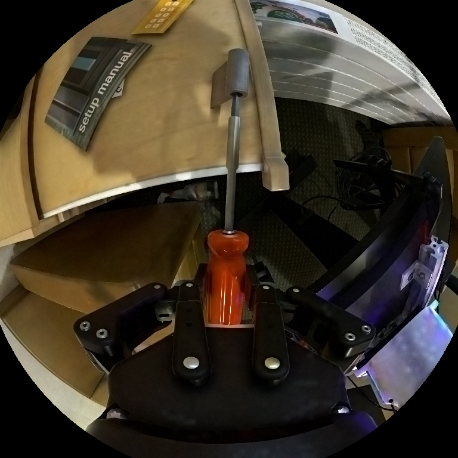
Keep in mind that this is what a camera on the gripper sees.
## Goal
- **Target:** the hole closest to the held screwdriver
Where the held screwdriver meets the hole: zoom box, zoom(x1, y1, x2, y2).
zoom(190, 40, 290, 140)
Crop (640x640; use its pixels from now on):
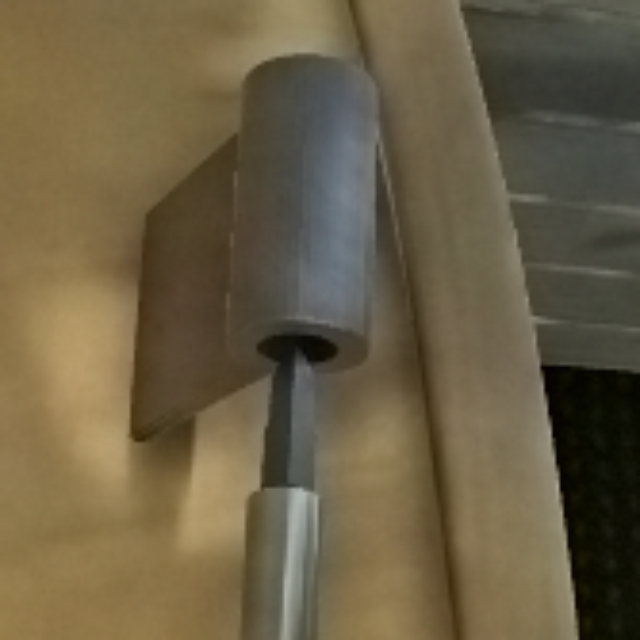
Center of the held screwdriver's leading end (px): (294, 351)
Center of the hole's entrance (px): (297, 349)
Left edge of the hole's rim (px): (256, 347)
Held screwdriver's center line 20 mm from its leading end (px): (286, 490)
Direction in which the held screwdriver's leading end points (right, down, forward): [0.05, -0.98, -0.21]
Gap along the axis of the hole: 1.8 mm
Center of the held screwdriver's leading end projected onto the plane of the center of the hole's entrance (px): (295, 339)
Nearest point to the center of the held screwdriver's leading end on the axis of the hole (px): (297, 361)
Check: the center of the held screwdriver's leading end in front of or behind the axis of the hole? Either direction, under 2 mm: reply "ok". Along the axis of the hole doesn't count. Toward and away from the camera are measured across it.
In front
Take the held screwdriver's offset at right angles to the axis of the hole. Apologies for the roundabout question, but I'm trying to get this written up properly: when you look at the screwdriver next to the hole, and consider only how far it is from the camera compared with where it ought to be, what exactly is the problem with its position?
It's too close to the camera
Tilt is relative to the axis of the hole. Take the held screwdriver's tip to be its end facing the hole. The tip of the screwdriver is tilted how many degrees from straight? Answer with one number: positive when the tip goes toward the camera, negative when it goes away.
-8°
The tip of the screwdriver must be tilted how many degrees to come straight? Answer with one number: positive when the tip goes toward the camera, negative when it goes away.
+8°
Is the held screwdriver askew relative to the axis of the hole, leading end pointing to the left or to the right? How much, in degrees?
0°
